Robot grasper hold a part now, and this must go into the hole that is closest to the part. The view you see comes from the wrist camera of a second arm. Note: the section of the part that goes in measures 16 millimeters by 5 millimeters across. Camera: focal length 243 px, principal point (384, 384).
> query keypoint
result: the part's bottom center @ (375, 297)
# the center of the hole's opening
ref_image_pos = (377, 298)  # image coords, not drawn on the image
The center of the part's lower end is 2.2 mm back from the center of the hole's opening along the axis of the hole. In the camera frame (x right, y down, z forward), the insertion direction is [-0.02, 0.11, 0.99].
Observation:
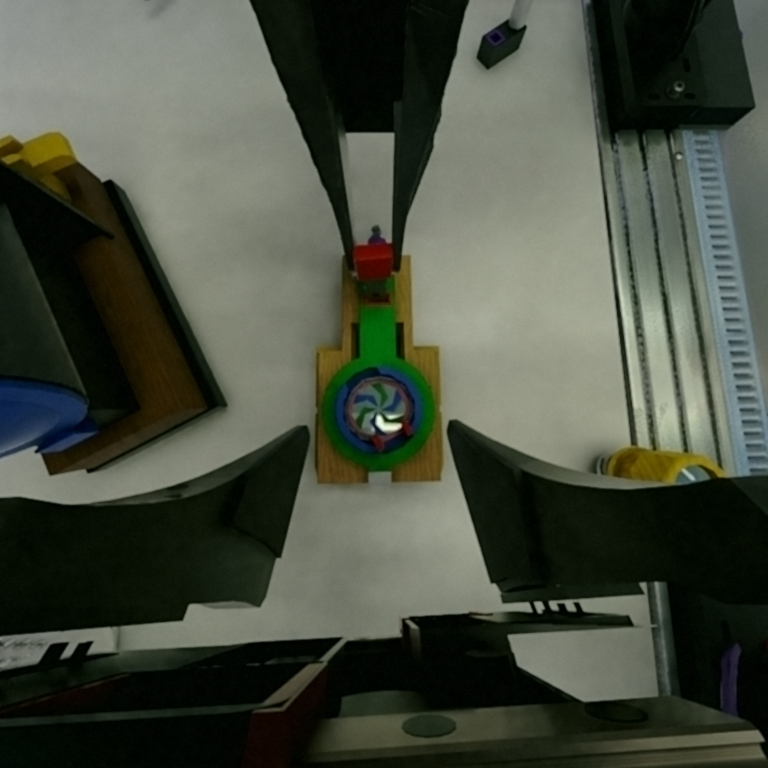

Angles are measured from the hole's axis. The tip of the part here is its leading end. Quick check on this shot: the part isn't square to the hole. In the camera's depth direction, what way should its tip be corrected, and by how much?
Away from the camera, 2°

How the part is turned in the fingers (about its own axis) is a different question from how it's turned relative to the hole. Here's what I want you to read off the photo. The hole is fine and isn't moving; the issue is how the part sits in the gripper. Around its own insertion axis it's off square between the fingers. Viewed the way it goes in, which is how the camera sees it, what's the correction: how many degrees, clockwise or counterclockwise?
5 degrees clockwise

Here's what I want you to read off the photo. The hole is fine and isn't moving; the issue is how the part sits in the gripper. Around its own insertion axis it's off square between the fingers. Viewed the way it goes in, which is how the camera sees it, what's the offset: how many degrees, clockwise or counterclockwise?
5 degrees counterclockwise

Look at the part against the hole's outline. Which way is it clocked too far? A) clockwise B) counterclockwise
B

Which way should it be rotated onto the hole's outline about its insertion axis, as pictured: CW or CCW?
CW

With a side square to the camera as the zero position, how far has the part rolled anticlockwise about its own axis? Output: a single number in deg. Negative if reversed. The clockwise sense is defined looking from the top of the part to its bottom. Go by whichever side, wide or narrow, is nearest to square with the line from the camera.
2
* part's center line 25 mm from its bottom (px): (374, 278)
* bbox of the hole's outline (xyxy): [365, 294, 388, 302]
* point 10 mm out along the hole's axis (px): (377, 292)
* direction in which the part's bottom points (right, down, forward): [0.00, 0.15, 0.99]
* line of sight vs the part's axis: 28°
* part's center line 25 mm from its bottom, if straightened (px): (375, 280)
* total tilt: 3°
